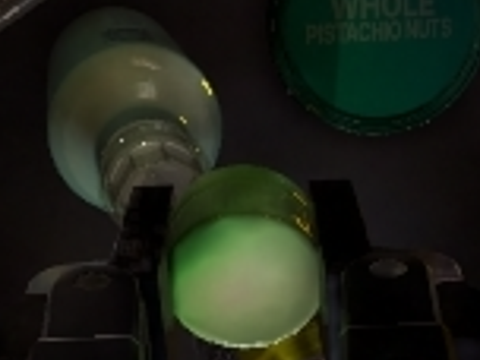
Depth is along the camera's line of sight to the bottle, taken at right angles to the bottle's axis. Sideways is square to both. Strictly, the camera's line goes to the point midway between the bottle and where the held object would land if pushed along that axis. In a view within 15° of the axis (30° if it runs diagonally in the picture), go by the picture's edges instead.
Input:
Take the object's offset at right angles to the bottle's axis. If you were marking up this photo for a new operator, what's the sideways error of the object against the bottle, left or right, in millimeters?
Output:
Right, 11 mm
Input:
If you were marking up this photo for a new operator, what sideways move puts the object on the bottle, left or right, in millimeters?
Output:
Left, 11 mm
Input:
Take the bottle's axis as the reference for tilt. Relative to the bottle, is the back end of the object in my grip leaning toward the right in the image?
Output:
No
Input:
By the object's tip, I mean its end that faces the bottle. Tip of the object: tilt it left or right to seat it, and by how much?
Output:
Left by 12.1°
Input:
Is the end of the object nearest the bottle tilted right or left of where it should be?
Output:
right
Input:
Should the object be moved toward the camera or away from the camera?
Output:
away from the camera
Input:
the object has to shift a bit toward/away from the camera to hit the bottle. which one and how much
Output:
away, 3 mm
